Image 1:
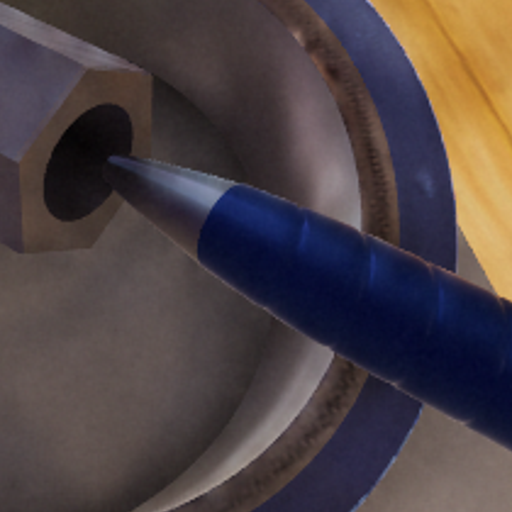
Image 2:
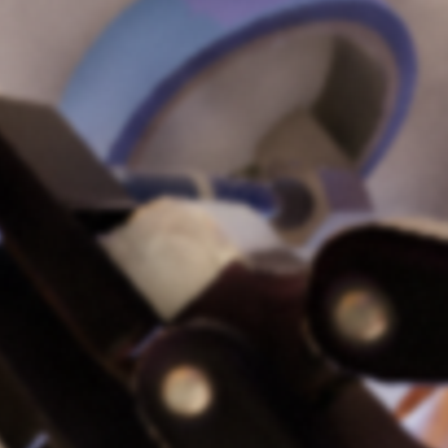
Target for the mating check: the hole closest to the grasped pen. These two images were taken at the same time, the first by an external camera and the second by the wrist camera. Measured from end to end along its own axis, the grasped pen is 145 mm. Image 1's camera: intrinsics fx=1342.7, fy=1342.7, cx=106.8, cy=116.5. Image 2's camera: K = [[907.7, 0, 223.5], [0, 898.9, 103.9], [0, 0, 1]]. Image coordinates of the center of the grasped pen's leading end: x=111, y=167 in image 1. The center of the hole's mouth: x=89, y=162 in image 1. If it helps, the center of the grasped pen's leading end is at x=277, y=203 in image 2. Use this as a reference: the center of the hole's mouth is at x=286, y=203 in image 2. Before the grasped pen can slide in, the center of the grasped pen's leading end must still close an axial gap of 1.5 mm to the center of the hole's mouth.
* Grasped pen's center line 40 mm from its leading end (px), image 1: x=478, y=359
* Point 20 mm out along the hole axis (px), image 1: x=254, y=250
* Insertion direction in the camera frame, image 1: [-0.75, -0.38, 0.54]
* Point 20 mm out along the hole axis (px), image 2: x=256, y=203
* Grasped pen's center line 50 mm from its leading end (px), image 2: x=185, y=201
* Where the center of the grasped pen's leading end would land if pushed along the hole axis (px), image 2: x=280, y=203
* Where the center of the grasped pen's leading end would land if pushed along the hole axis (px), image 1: x=100, y=160

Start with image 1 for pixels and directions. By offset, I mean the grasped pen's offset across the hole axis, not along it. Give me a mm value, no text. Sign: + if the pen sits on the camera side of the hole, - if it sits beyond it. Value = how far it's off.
-1.6

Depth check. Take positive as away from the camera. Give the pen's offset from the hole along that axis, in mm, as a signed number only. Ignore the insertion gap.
+1.6

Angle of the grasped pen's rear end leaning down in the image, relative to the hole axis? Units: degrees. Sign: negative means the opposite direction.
0

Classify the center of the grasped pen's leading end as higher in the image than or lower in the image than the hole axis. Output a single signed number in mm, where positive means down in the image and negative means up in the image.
-0.7
